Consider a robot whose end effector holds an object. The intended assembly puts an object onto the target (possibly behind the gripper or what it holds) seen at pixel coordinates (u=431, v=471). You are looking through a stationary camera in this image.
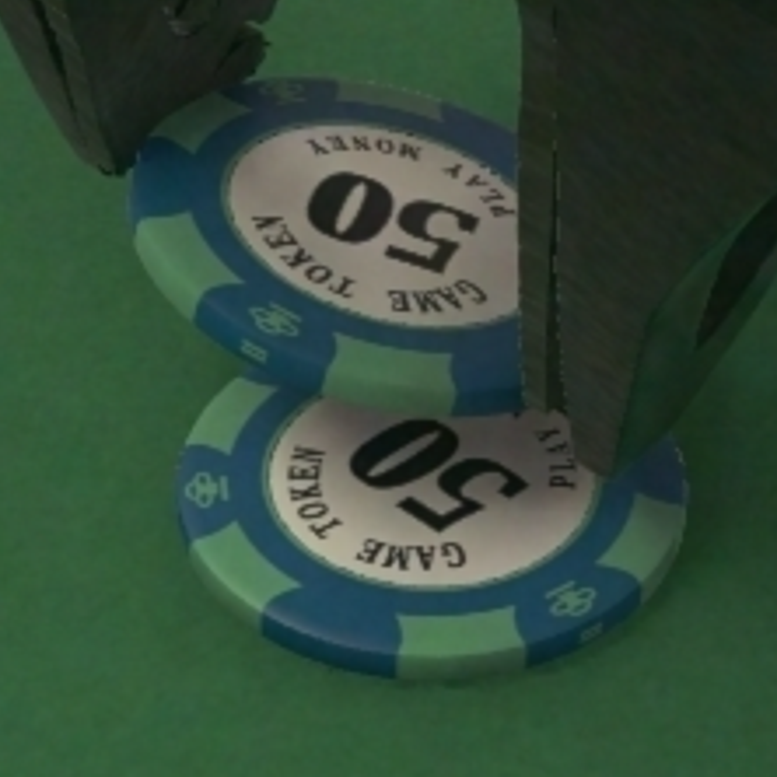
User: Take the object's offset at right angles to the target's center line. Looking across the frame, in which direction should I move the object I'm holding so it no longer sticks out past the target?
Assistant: To the right.

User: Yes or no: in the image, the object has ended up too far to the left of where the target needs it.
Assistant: Yes

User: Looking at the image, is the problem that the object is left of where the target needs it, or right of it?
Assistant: It's left of it.

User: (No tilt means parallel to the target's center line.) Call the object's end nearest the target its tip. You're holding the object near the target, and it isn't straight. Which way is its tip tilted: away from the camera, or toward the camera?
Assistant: toward

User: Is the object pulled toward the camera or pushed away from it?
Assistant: pushed

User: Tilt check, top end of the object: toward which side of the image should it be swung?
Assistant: Left
